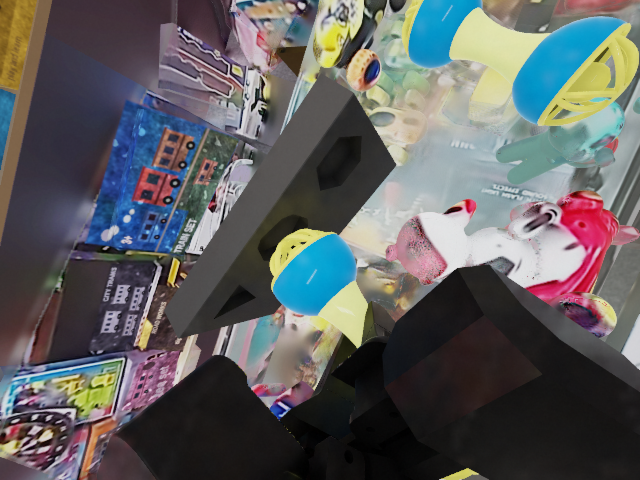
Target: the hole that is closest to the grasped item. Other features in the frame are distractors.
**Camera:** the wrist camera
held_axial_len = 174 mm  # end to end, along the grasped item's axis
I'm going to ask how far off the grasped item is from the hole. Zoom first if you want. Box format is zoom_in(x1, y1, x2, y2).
zoom_in(190, 180, 370, 360)
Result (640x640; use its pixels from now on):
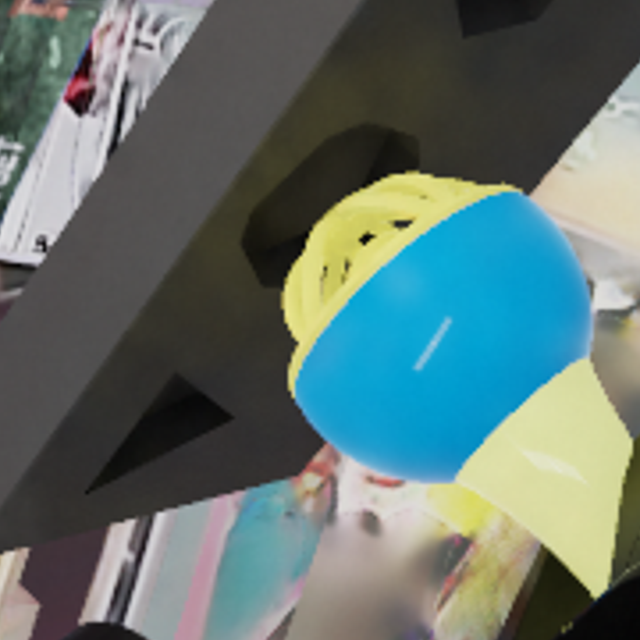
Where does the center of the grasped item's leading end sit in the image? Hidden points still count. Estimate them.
(342, 217)
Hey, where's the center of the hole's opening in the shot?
(334, 207)
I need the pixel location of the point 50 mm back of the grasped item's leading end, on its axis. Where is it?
(497, 390)
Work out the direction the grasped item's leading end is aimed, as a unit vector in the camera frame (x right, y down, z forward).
[-0.65, -0.68, 0.33]
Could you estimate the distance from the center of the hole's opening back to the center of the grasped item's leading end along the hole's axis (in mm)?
11.6 mm
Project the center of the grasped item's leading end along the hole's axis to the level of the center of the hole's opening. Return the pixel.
(311, 183)
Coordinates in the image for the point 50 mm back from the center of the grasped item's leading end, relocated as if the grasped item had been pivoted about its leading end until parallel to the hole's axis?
(493, 386)
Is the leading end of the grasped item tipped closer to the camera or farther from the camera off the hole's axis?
closer
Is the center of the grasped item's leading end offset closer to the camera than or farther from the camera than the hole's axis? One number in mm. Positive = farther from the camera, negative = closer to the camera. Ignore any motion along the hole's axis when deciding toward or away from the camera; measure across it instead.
-14.8
